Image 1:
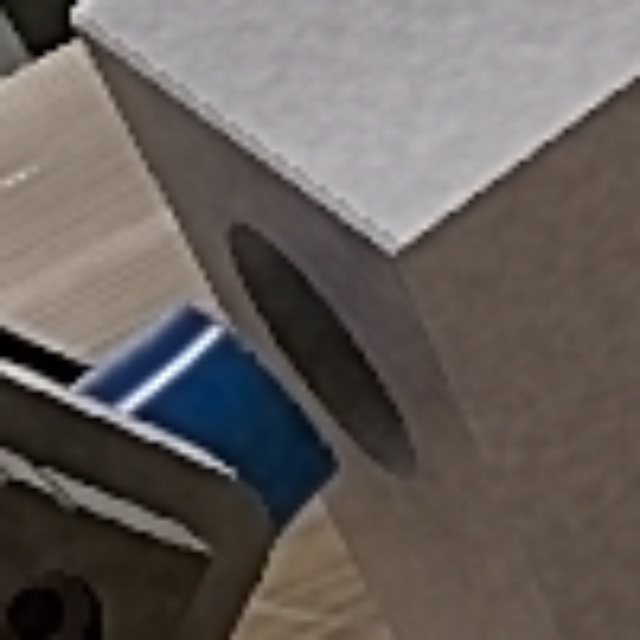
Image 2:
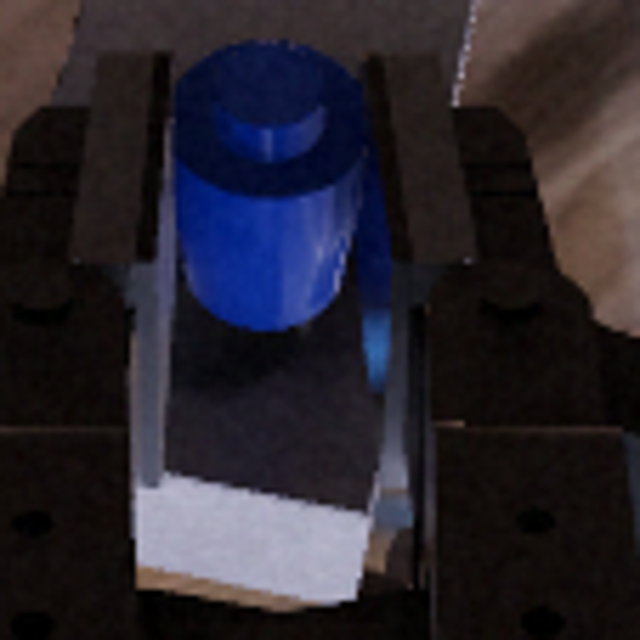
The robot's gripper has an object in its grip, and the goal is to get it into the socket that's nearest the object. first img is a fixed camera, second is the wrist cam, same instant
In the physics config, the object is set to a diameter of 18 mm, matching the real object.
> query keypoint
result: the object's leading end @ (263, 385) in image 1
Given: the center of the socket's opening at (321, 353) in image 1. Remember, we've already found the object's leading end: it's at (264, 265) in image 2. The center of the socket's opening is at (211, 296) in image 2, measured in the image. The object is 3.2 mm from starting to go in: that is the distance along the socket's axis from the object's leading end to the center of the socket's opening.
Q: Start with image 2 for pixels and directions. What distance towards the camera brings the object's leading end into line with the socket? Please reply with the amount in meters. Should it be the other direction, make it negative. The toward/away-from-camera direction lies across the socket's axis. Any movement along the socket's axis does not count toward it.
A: 0.002
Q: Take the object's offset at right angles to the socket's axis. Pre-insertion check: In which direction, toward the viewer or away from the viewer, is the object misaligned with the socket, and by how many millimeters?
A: Away from the viewer, 2 mm
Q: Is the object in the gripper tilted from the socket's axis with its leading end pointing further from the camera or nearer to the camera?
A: nearer
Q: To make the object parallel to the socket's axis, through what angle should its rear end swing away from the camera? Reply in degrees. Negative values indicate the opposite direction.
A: -7.5
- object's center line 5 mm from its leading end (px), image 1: (208, 436)
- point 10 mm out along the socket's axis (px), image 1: (195, 445)
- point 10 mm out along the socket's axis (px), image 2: (211, 251)
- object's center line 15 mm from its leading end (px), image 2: (266, 174)
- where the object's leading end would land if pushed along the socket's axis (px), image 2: (263, 279)
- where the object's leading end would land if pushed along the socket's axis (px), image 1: (302, 356)
